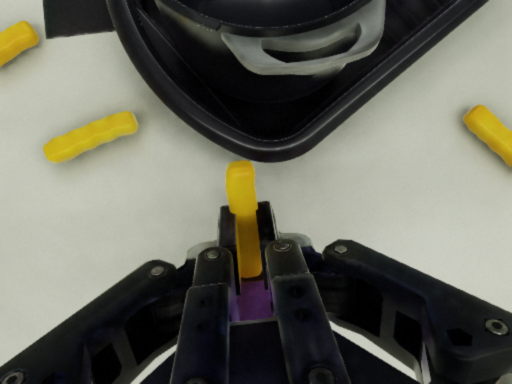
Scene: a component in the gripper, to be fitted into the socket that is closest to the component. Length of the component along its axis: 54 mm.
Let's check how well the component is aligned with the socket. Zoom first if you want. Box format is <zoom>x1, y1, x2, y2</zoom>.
<zoom>170, 150, 330, 310</zoom>
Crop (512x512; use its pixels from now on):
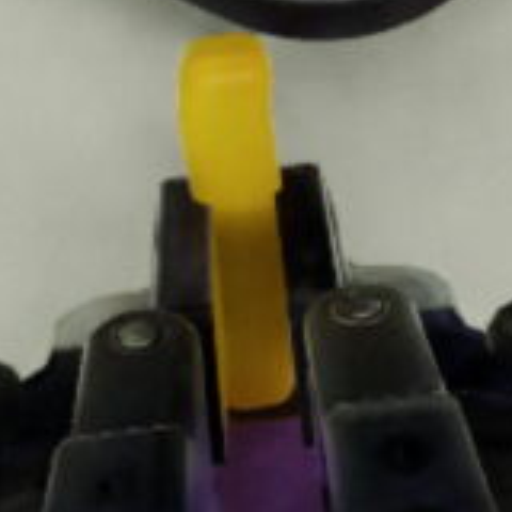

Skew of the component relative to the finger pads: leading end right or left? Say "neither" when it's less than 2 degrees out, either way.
neither

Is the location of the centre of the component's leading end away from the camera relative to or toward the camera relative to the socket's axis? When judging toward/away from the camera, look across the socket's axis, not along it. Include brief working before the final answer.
Leading end at (255, 393), socket at (266, 389)
Gap along the axis ≈ 2.8 mm
Pushed straight in, it lands at (256, 408)
Its miss has a component of 18.0 px toward the camera
Scale that way ≈ 4.12 px/mm
Offset = 18.0 / 4.12 = 4.4 mm
=> toward

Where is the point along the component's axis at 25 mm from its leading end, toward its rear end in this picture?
(240, 241)

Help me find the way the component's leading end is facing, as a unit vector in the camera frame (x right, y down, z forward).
[0.07, 0.91, 0.42]

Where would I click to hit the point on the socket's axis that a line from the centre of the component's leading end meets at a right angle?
(264, 374)
